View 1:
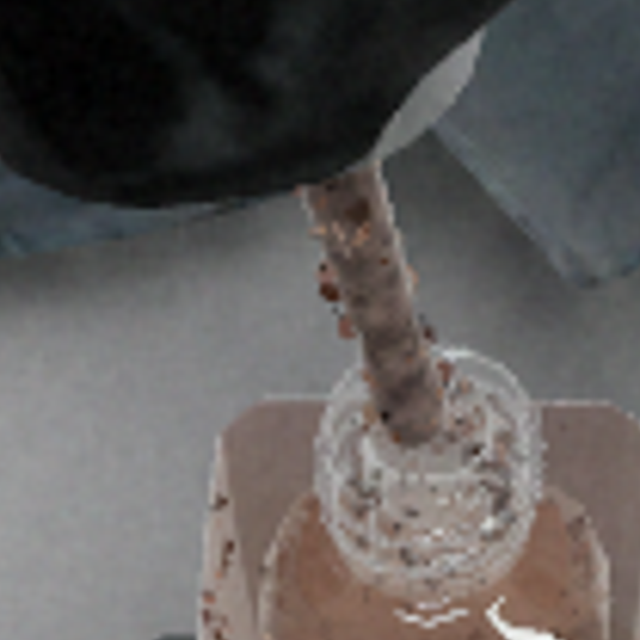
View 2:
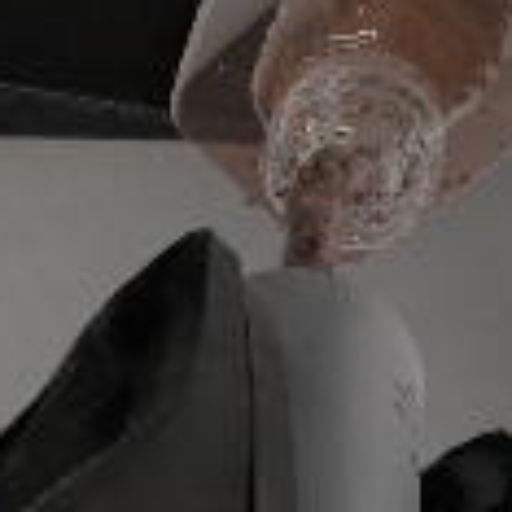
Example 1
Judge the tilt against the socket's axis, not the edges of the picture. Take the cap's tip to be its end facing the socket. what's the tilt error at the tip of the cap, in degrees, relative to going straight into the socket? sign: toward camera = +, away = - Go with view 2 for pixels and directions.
-9°
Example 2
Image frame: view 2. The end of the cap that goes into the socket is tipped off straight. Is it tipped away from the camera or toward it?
away
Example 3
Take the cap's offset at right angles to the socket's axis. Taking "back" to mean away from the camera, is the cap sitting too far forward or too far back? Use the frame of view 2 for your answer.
too far forward
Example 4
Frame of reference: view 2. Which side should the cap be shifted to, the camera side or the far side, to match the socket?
The far side, 2 mm.
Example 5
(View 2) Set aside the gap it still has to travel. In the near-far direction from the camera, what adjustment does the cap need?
Move it farther from the camera.
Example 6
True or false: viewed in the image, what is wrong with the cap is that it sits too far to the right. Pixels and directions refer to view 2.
False
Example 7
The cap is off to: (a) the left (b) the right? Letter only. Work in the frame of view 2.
a
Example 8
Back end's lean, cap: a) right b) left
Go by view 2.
a
